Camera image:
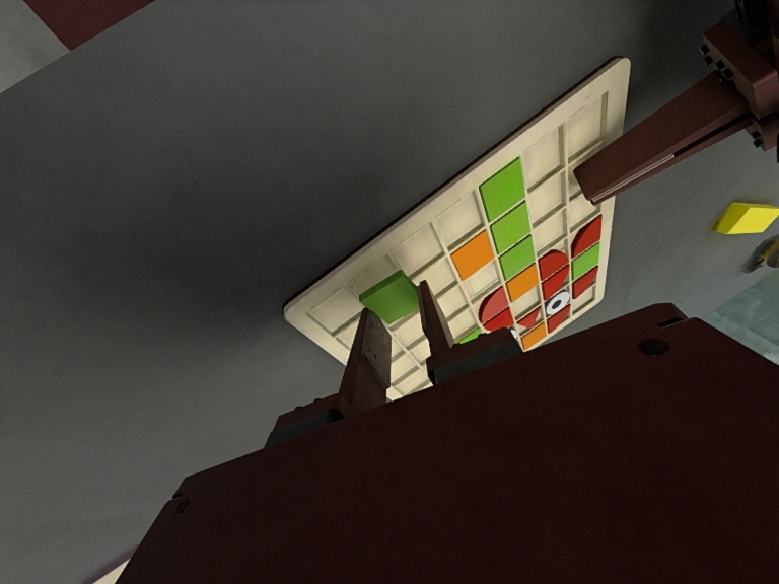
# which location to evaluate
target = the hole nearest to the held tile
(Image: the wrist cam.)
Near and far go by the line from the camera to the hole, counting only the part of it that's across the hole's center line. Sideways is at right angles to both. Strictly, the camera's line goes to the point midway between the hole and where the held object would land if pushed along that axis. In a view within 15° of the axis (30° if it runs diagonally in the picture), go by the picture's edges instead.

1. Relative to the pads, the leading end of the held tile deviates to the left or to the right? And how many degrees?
Can't tell exactly from this view: somewhere between 17 degrees left and 11 degrees right. A closer look or another angle would help.
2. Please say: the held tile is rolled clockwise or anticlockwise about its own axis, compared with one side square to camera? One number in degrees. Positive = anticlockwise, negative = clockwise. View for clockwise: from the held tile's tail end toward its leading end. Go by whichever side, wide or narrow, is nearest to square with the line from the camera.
26
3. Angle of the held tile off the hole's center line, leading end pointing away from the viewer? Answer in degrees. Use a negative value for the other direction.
0
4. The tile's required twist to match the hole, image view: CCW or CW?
CW
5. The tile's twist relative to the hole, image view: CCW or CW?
CCW
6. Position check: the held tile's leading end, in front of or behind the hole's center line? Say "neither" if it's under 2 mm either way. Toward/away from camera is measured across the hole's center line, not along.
In front
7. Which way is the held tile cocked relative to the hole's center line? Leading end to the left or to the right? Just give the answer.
Right
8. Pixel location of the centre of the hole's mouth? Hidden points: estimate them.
(379, 282)
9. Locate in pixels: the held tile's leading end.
(393, 296)
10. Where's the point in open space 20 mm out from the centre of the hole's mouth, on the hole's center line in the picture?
(392, 303)
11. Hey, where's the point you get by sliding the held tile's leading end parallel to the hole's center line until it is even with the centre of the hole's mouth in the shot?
(380, 276)
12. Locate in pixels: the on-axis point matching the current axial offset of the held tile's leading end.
(392, 302)
